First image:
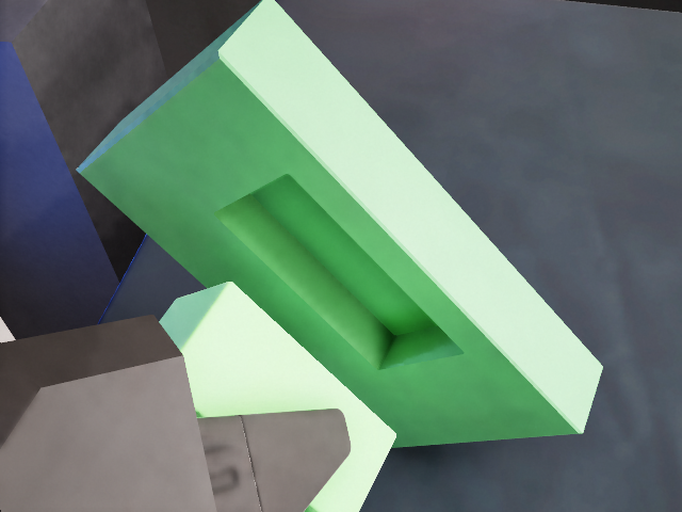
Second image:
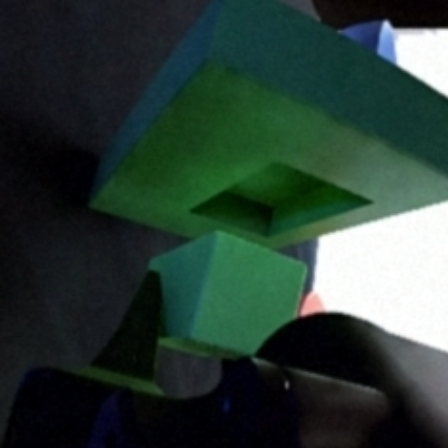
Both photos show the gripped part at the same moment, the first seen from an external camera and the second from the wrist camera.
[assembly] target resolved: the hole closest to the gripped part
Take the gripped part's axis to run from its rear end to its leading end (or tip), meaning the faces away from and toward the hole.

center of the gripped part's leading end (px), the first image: (286, 365)

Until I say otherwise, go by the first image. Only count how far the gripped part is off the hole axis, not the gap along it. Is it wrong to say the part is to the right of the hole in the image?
Yes
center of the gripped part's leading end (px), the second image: (219, 260)
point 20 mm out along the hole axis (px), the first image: (302, 343)
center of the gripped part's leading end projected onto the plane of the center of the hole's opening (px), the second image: (232, 198)
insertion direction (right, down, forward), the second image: [0.18, -0.96, 0.19]
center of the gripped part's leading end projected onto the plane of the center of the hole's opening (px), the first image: (322, 303)

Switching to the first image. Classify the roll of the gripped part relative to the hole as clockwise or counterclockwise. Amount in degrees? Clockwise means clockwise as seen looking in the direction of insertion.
0 degrees
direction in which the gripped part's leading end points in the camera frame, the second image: [0.23, -0.95, 0.22]
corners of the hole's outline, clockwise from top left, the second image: (187, 211), (275, 160), (376, 202), (267, 237)

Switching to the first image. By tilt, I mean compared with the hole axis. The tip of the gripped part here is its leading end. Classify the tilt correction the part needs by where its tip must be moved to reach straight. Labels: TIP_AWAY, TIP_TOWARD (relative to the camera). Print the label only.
TIP_AWAY

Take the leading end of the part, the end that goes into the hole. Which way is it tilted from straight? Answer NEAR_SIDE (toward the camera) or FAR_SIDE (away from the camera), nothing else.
NEAR_SIDE
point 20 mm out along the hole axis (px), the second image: (259, 265)

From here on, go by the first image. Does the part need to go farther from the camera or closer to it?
Closer to the camera, by 13 mm.
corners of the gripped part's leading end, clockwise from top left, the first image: (175, 297), (231, 279), (398, 434), (331, 435)
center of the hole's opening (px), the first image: (337, 283)

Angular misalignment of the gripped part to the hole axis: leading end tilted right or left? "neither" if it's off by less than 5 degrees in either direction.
neither

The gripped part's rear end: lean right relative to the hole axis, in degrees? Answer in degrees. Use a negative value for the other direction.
-1
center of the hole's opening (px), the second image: (270, 206)
